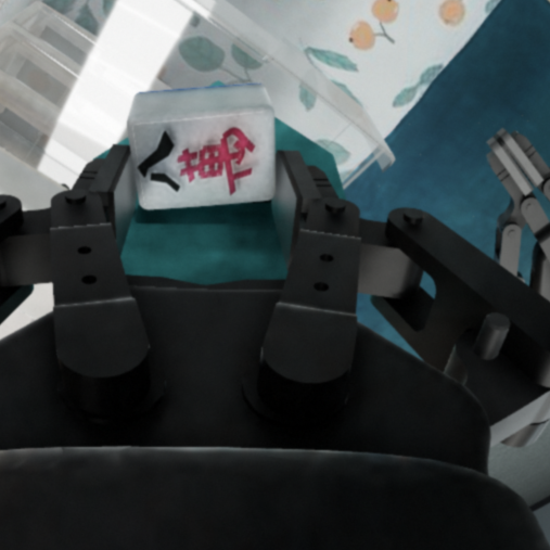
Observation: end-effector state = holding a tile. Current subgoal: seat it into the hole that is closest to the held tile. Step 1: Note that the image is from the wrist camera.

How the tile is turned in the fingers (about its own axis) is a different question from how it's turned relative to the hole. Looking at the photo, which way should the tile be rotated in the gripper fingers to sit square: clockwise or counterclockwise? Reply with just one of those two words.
clockwise
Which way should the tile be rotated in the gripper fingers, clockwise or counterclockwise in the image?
Clockwise
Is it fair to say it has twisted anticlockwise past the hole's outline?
Yes
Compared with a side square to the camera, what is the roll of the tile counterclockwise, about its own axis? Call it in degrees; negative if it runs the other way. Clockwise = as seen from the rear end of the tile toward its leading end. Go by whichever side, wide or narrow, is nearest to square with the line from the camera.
-1
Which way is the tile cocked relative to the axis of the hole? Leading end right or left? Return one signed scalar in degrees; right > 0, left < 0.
1
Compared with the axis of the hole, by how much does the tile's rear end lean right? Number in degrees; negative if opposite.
-1
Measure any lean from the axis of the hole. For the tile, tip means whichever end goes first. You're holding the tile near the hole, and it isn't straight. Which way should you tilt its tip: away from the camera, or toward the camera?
away
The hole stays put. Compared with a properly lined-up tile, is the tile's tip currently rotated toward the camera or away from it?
The tip is rotated 4° toward the camera.
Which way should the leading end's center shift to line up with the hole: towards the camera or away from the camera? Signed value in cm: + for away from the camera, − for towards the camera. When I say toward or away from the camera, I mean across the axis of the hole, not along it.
0.48
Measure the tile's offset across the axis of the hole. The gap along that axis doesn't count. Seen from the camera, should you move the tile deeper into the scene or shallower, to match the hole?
Deeper
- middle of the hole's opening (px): (207, 199)
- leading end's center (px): (206, 190)
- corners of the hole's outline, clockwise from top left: (145, 178), (273, 177), (278, 222), (133, 223)
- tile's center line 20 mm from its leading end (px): (202, 136)
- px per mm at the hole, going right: 2.8
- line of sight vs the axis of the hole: 53 deg
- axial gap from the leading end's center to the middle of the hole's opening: 0.78 cm
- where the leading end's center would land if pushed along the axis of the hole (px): (208, 208)
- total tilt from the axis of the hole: 4 deg
